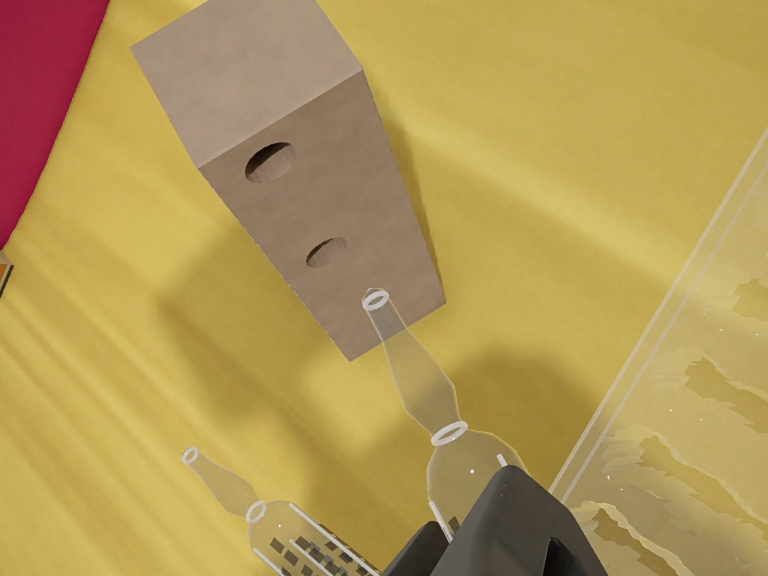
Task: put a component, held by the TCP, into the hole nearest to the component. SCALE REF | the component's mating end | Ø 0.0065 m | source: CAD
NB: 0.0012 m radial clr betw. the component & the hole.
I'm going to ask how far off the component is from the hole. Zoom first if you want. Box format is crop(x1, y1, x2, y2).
crop(230, 140, 500, 410)
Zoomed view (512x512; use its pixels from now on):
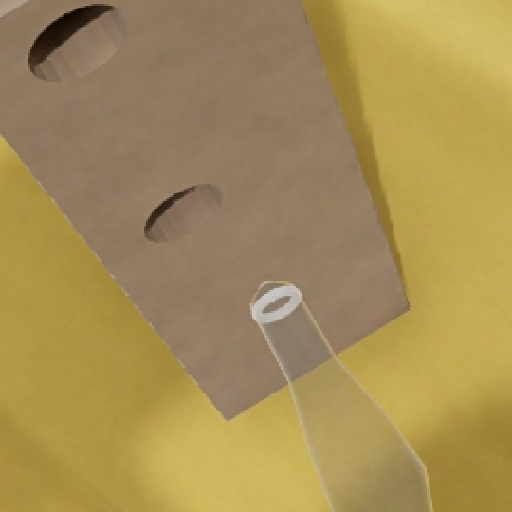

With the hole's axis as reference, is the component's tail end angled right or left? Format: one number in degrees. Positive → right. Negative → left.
-2.5

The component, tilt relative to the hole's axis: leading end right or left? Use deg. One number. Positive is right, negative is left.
2.5

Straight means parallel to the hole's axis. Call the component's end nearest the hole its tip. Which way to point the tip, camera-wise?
Toward the camera.

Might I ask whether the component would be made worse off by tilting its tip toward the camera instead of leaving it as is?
No

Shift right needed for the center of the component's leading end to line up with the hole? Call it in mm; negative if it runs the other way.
-3.2

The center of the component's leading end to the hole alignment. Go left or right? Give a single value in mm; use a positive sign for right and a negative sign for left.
-3.2

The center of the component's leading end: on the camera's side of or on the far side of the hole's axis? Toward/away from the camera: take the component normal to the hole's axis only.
Far side

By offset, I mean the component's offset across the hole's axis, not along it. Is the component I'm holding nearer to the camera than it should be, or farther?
It's farther than it should be.
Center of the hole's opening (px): (183, 213)
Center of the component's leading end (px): (263, 281)
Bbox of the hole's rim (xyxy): [144, 184, 223, 242]
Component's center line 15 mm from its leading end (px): (331, 403)
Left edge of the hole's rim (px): (145, 236)
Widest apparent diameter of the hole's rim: 89 px
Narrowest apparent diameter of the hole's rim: 42 px
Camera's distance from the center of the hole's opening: 16.6 cm
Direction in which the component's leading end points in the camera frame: [-0.44, -0.77, 0.46]
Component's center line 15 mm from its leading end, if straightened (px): (338, 403)
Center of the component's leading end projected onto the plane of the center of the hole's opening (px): (217, 206)
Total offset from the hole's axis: 4.0 mm
